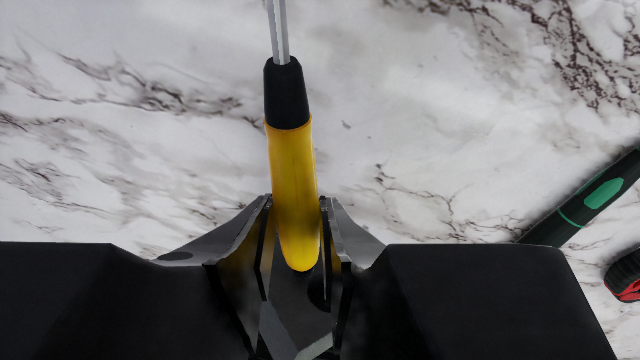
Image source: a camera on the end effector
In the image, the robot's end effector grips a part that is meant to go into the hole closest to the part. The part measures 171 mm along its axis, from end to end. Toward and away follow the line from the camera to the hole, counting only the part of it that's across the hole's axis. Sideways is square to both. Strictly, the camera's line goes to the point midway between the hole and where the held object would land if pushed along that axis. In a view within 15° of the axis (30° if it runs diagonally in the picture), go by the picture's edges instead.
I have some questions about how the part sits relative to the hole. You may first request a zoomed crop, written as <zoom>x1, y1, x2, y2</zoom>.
<zoom>220, 170, 410, 360</zoom>
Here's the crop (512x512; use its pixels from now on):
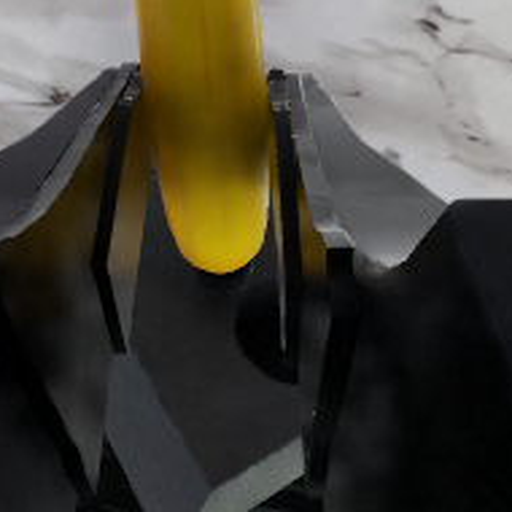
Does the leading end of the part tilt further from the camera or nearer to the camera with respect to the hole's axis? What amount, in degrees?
9° further
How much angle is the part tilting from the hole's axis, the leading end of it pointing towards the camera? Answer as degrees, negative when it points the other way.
-9
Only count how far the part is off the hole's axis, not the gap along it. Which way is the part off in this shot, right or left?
It's off to the left.
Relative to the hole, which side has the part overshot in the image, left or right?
Left
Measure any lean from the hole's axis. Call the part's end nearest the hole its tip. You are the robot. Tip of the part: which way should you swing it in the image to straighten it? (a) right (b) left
b
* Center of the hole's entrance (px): (289, 328)
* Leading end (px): (224, 275)
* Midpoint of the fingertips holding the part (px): (207, 70)
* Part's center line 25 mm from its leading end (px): (217, 208)
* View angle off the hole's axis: 33°
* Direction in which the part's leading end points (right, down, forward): [0.02, 0.71, 0.70]
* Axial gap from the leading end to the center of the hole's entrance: 3.2 mm
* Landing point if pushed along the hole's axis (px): (221, 283)
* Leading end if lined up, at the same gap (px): (293, 320)
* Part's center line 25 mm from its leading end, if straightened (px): (255, 205)
